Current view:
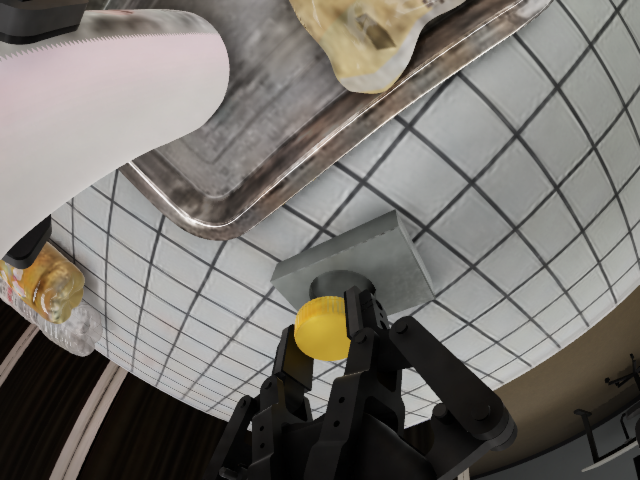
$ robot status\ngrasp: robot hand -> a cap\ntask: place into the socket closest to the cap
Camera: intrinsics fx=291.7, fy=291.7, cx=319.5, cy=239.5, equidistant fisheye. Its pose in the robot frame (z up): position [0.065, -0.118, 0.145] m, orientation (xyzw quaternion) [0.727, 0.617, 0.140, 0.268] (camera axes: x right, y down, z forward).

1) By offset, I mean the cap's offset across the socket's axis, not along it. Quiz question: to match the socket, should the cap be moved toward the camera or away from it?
Toward it
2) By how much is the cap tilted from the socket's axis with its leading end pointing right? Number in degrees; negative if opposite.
-6
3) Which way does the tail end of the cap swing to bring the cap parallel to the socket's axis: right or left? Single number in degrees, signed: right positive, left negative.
-6
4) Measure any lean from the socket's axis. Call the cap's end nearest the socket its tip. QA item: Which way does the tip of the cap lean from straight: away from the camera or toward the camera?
The tip leans 9° away from the camera.
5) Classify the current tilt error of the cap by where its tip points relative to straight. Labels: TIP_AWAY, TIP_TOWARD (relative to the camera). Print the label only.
TIP_AWAY
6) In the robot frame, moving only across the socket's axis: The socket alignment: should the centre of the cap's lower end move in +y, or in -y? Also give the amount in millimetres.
+y, 6.4 mm
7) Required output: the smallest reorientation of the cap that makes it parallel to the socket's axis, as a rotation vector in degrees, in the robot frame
[8, 7, 0]
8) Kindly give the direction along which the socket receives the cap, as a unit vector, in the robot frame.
[0.00, 0.00, -1.00]
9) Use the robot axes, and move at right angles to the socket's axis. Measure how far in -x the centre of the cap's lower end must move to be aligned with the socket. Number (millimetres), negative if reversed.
2.7
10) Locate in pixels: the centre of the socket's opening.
(342,295)
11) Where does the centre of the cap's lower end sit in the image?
(329,323)
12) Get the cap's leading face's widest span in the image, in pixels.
69 px
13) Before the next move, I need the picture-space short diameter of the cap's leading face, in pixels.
50 px
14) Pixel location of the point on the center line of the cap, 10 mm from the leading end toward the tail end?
(329,335)
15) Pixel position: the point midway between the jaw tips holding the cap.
(328,324)
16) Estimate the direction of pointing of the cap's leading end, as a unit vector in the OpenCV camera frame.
[0.02, -0.44, 0.90]
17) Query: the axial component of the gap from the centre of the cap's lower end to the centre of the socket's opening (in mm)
19.1 mm
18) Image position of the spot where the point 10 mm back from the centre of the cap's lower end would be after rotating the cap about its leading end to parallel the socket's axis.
(327,336)
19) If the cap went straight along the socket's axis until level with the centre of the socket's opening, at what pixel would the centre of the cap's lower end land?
(333,299)
